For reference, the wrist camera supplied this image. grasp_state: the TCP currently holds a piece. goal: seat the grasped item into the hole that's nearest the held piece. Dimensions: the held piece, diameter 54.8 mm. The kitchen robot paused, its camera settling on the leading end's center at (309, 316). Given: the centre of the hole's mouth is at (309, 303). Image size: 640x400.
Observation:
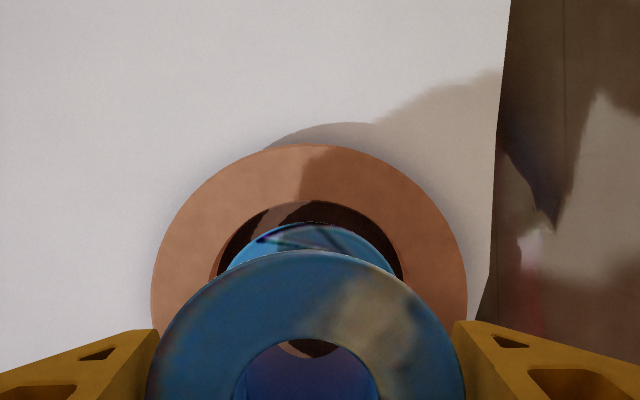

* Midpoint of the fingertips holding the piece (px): (307, 340)
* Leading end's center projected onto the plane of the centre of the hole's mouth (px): (309, 314)
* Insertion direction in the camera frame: [-0.02, -0.06, 1.00]
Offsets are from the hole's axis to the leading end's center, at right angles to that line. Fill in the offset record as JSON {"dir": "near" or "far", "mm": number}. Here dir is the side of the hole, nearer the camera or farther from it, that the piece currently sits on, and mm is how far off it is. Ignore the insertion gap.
{"dir": "far", "mm": 3.3}
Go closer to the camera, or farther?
Closer.
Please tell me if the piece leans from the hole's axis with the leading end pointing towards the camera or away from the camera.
Away
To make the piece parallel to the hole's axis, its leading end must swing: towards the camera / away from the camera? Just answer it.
Towards
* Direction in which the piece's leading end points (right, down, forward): [-0.01, -0.03, 1.00]
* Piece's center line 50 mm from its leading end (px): (306, 392)
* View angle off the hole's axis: 16 degrees
